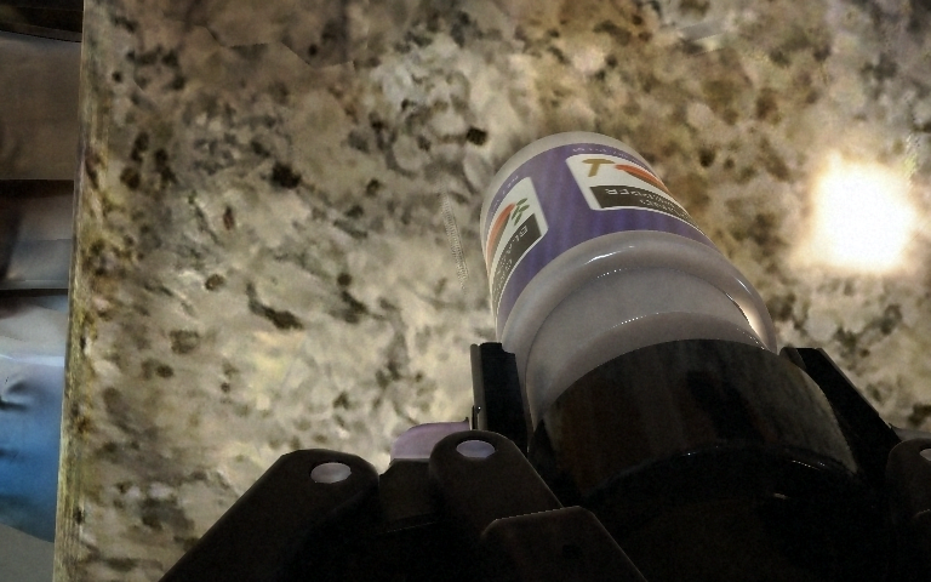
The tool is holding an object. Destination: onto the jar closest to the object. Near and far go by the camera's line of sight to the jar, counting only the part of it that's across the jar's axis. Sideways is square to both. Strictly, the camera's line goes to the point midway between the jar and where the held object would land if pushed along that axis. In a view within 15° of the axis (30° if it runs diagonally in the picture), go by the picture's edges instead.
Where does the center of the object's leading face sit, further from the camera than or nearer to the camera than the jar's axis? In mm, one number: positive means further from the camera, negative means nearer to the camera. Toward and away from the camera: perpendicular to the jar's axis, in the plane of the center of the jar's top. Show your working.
Leading end at [680, 463], jar at [665, 430]
Gap along the axis ≈ 6.2 mm
Pushed straight on, it lands at [670, 441]
Its miss has a component of 12.4 px further from the camera
Scale that way ≈ 5.74 px/mm
Offset = 12.4 / 5.74 = 2.2 mm
So: 2.2
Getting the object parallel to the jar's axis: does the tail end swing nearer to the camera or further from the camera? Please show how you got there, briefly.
If it were straight, the object would be seen about 34° from end-on
It's seen about 45° from end-on
Its tail end leans 45 - 34 = 11° further from the camera, so its leading end points nearer to the camera
So: Nearer
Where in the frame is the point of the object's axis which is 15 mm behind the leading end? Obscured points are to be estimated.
[703, 542]
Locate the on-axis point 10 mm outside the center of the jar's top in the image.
[680, 466]
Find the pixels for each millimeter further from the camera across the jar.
5.8
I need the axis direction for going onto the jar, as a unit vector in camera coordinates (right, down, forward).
[-0.03, -0.36, 0.93]
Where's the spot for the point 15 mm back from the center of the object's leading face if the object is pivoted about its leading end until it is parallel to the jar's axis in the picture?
[707, 524]
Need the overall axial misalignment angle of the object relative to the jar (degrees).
11
